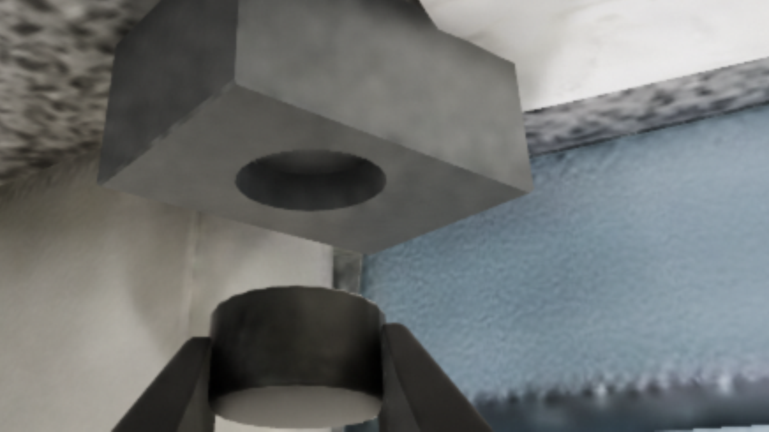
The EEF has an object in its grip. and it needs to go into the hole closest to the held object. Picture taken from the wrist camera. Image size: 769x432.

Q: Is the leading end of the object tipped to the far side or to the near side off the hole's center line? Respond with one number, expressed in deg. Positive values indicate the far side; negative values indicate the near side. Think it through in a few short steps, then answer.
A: Leading end at (298, 316)
10 mm back along its center line: (297, 386)
If it were straight, that would be at (297, 388)
The difference has a component of 1.2 px to the near side
At about 1.26 px/mm, that's 1.2 / 1.26 = 1.0 mm
Its rear end leans asin(1.0 / 10) = 6° that way, so its leading end points to the far side
Answer: 6
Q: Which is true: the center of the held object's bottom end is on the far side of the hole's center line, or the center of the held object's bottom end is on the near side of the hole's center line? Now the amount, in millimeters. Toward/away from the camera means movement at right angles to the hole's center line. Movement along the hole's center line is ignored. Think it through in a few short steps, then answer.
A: Leading end at (298, 316), hole at (310, 183)
Gap along the axis ≈ 28.5 mm
Pushed straight in, it lands at (299, 141)
Its miss has a component of 41.1 px to the near side
Scale that way ≈ 2.47 px/mm
Offset = 41.1 / 2.47 = 16.6 mm
Answer: Near side, 16.6 mm
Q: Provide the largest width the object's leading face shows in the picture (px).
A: 176 px
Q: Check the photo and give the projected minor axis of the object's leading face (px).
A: 62 px
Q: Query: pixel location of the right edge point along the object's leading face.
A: (386, 316)
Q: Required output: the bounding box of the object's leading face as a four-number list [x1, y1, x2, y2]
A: [210, 282, 386, 344]
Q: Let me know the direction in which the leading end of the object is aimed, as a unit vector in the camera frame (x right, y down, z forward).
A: [0.00, -0.83, 0.56]
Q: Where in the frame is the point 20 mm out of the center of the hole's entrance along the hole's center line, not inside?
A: (311, 291)
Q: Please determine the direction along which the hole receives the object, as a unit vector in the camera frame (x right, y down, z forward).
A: [-0.01, -0.88, 0.48]
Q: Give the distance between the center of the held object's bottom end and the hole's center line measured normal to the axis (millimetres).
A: 16.8 mm
